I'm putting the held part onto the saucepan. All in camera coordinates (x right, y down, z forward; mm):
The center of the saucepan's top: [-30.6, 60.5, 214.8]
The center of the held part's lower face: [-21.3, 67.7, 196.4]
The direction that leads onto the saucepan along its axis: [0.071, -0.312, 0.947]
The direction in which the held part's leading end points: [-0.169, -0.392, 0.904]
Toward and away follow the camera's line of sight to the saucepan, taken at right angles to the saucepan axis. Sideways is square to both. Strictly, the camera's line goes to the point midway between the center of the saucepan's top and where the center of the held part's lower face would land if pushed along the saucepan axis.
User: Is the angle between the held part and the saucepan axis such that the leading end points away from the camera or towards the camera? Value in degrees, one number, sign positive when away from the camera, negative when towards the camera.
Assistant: -1
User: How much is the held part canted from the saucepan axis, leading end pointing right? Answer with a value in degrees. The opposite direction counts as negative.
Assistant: -15
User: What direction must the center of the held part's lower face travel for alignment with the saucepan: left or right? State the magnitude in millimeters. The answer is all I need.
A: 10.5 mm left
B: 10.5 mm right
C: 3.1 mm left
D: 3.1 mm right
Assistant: A
